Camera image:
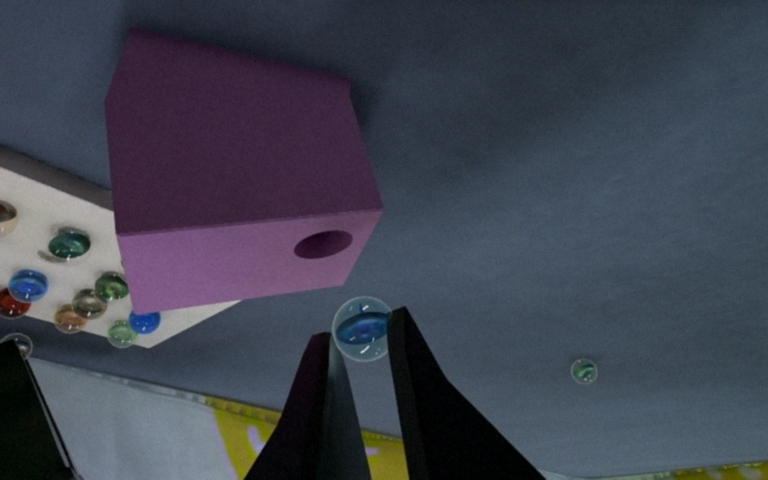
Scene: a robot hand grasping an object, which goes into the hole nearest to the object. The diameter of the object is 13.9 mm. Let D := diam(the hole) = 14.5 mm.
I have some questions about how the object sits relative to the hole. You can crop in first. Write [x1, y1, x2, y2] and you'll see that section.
[210, 110, 480, 380]
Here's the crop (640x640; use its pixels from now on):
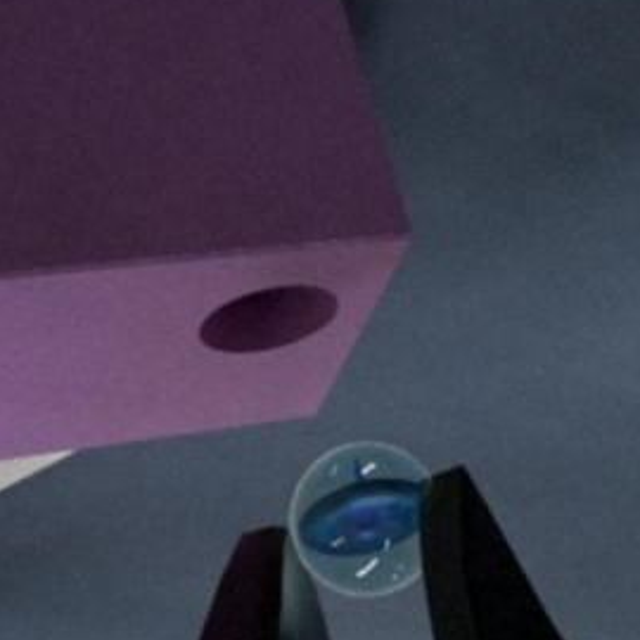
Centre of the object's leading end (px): x=350, y=457
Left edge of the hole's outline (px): x=199, y=338
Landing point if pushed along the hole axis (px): x=308, y=296
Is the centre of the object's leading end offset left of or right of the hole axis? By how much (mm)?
4.4 mm right
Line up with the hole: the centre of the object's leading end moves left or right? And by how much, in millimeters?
4.4 mm left
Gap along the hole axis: 17.4 mm
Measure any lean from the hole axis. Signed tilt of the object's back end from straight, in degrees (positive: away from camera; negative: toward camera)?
-16°
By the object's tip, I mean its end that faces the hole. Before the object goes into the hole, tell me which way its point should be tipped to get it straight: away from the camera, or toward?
Toward
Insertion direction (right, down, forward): [-0.26, -0.88, 0.40]
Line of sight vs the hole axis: 65°
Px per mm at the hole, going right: 9.9
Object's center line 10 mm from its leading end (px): x=373, y=546
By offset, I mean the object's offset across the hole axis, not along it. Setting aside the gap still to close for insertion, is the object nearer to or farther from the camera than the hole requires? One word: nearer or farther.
nearer
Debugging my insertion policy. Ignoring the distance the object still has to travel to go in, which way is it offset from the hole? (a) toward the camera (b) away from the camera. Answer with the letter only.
a
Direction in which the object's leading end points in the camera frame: [-0.24, -0.74, 0.63]
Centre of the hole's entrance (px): x=269, y=320
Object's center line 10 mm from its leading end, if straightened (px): x=377, y=557
